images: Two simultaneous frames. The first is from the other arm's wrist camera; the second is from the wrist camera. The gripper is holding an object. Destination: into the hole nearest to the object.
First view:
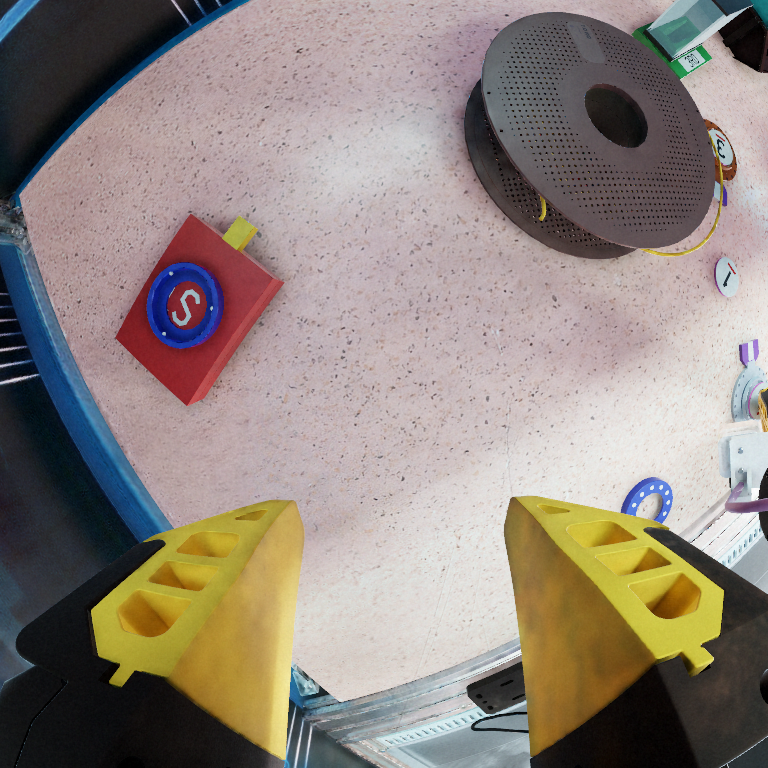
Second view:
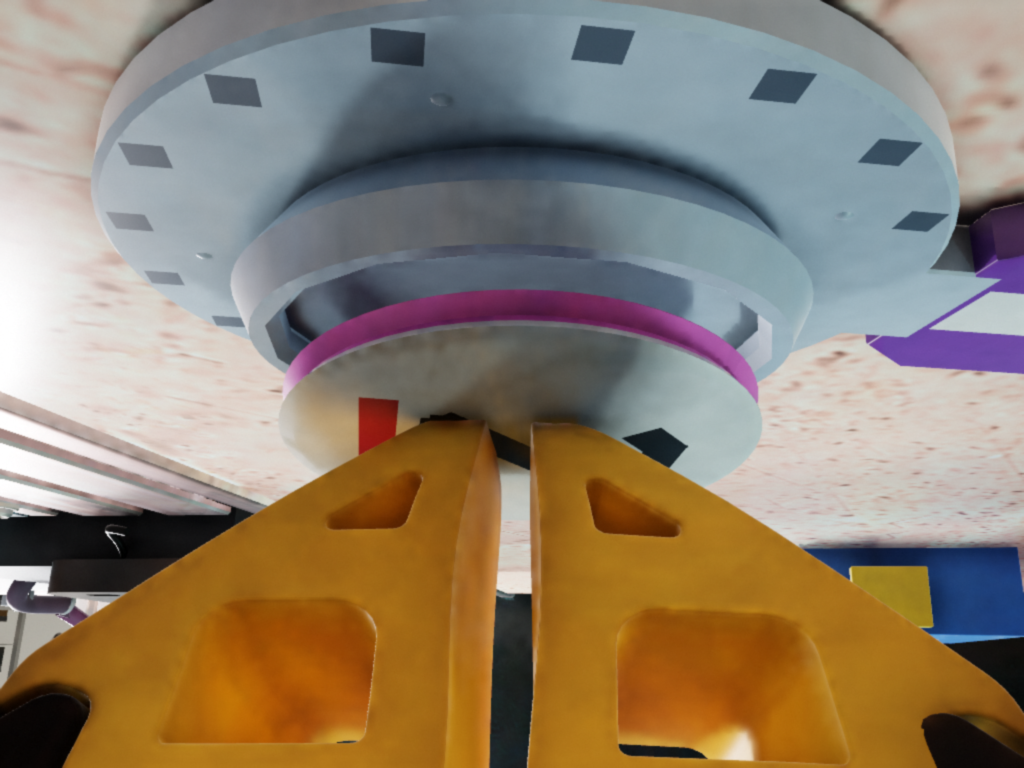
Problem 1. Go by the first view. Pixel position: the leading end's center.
(759, 400)
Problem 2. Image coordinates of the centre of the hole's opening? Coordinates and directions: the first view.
(756, 399)
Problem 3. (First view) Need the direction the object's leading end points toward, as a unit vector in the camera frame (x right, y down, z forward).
[0.18, -0.21, 0.96]
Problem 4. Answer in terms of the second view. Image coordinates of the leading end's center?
(519, 411)
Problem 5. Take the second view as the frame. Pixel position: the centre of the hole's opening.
(519, 358)
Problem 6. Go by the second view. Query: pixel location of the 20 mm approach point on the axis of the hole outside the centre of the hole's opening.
(514, 589)
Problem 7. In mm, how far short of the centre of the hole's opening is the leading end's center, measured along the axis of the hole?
5.0 mm
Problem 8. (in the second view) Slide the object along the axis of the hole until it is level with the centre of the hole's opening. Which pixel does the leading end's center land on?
(521, 356)
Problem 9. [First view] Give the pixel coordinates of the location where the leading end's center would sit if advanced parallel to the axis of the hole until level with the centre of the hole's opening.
(756, 399)
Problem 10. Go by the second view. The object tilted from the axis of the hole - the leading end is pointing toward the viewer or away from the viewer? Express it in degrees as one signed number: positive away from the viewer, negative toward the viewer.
10
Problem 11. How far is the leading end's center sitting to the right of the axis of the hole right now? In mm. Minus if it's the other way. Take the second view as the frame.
0.1
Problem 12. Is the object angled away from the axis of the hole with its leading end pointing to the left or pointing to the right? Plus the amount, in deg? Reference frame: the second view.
left, 1°
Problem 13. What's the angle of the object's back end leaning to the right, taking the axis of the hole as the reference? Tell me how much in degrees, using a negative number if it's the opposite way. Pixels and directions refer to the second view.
1
